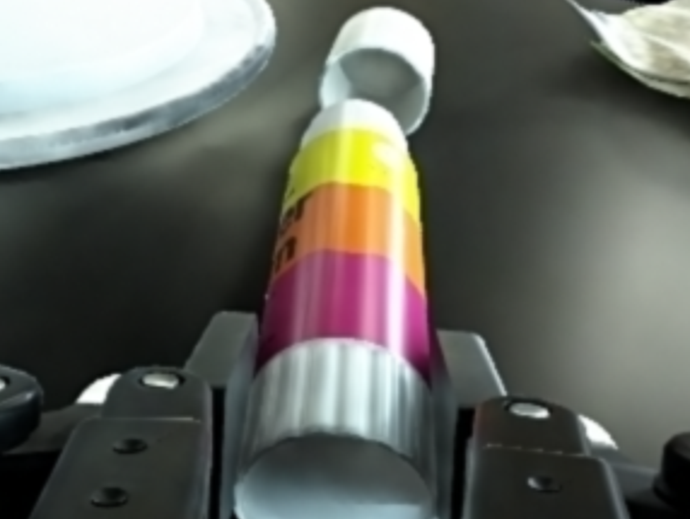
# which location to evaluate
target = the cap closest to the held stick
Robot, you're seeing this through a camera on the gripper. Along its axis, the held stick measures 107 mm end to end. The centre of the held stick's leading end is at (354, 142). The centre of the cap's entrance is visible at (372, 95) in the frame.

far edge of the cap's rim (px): (360, 139)
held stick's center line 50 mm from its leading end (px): (348, 263)
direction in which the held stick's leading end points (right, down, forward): [0.09, -0.44, 0.89]
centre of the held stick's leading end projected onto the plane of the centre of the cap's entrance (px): (366, 100)
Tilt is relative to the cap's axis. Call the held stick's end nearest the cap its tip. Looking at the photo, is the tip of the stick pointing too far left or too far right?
It's pointing too far left.
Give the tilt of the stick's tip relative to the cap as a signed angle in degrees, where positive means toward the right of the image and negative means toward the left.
-6.0°
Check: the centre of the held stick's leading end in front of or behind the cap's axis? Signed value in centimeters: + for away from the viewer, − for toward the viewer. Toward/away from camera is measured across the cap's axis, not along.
0.19
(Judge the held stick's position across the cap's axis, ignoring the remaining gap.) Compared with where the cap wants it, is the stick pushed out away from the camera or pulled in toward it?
Pushed out
